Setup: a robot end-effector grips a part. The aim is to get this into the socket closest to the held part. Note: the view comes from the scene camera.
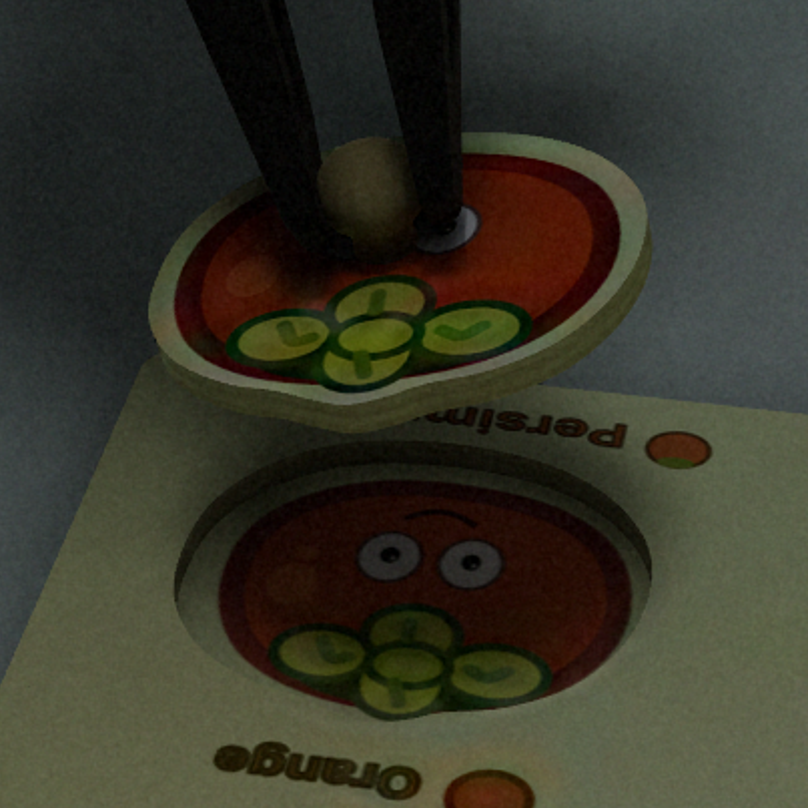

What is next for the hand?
Swing the part's back end 10.6° to the right, pivoting on its leading end. Shift the part 2.1 mm nearer to the camera. Then slide it straight in.

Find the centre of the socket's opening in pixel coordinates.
[414, 570]

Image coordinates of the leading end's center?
[404, 287]

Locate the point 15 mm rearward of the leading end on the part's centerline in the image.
[372, 170]

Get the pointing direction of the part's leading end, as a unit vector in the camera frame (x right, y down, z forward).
[0.16, 0.70, 0.69]

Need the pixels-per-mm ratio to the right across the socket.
8.7

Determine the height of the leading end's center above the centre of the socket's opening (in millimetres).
38.7 mm

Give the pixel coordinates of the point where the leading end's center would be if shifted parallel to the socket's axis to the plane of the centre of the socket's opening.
[416, 558]
